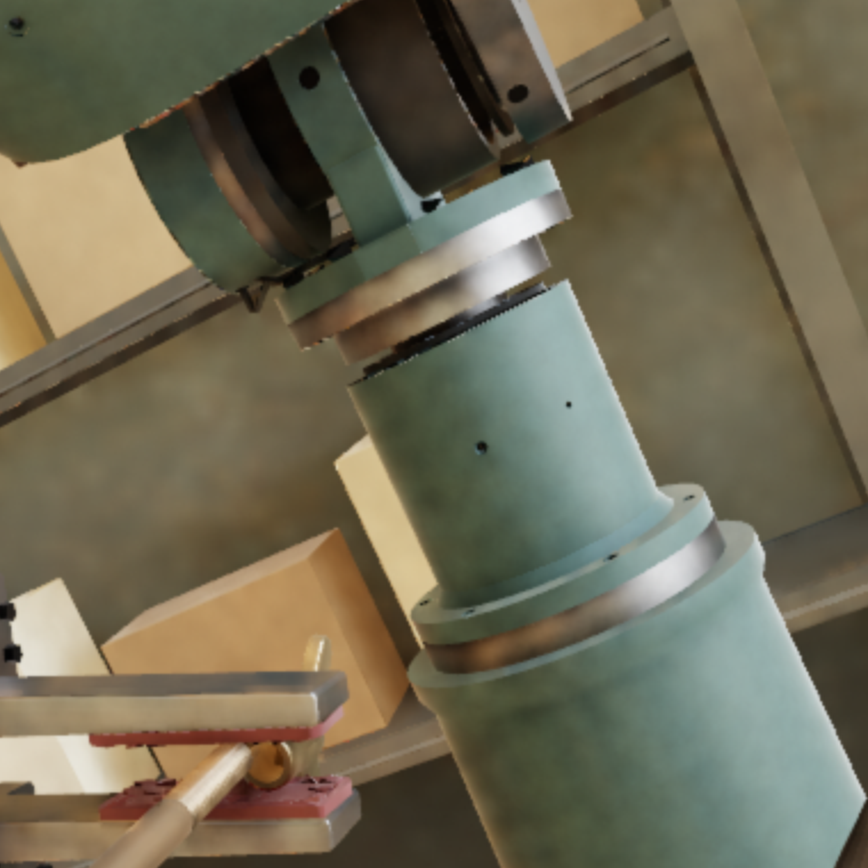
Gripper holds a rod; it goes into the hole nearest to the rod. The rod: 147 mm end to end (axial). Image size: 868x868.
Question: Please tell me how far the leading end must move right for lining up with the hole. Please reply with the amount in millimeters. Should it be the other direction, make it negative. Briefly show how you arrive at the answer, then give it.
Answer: Leading end at (235, 756), hole at (265, 762)
Gap along the axis ≈ 1.2 mm
Pushed straight in, it lands at (238, 754)
Its miss has a component of 26.8 px left
Scale that way ≈ 5.85 px/mm
Offset = 26.8 / 5.85 = 4.6 mm
=> +4.6

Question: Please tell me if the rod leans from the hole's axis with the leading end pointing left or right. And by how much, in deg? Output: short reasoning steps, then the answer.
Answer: Leading end at (235, 756)
30 mm back along its center line: (161, 829)
If it were straight, that would be at (164, 811)
The difference has a component of 3.4 px left
At about 6.55 px/mm, that's 3.4 / 6.55 = 0.5 mm
Its rear end leans asin(0.5 / 30) = 1° that way, so its leading end points right
=> right, 1°

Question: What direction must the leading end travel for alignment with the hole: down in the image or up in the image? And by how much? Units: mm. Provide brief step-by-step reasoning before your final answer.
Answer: Leading end at (235, 756), hole at (265, 762)
Gap along the axis ≈ 1.2 mm
Pushed straight in, it lands at (238, 754)
Its miss has a component of 6.0 px up in the image
Scale that way ≈ 5.94 px/mm
Offset = 6.0 / 5.94 = 1.0 mm
=> down, 1.0 mm

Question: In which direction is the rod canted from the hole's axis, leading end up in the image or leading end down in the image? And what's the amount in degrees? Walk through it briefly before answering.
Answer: Leading end at (235, 756)
30 mm back along its center line: (161, 829)
If it were straight, that would be at (164, 811)
The difference has a component of 18.9 px down in the image
At about 6.73 px/mm, that's 18.9 / 6.73 = 2.8 mm
Its rear end leans asin(2.8 / 30) = 5° that way, so its leading end points up in the image
=> up, 5°
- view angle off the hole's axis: 25°
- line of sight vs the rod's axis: 30°
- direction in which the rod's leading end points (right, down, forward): [0.34, -0.28, 0.90]
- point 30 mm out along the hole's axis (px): (197, 819)
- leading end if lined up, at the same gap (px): (262, 764)
